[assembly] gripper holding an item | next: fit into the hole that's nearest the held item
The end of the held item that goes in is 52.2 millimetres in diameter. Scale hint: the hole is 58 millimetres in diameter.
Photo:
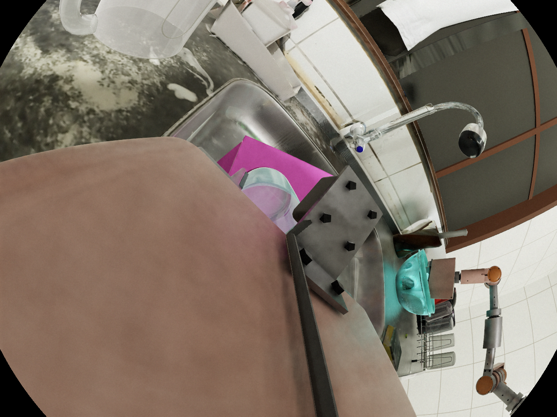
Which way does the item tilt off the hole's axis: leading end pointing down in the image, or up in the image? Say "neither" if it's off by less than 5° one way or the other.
Up
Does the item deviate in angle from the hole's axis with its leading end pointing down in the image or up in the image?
Up
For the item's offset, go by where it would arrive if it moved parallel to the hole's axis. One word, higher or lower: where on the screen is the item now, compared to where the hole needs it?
higher
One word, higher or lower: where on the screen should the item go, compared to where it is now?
lower
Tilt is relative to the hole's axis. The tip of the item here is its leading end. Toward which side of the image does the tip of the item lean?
Right
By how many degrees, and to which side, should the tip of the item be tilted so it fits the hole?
12° to the left
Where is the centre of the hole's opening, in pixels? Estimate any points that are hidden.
(263, 195)
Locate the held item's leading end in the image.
(264, 192)
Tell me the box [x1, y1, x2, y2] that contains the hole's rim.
[234, 166, 290, 223]
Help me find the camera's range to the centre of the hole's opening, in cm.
21.6 cm
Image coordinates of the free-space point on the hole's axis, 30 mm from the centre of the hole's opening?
(270, 197)
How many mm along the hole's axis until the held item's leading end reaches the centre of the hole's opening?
Can't tell exactly when looking along the axis: probably 0 to 13 mm. A side view would settle it.
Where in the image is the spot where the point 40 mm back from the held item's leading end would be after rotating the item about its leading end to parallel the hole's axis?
(275, 194)
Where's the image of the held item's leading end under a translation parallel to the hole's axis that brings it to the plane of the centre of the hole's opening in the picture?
(262, 192)
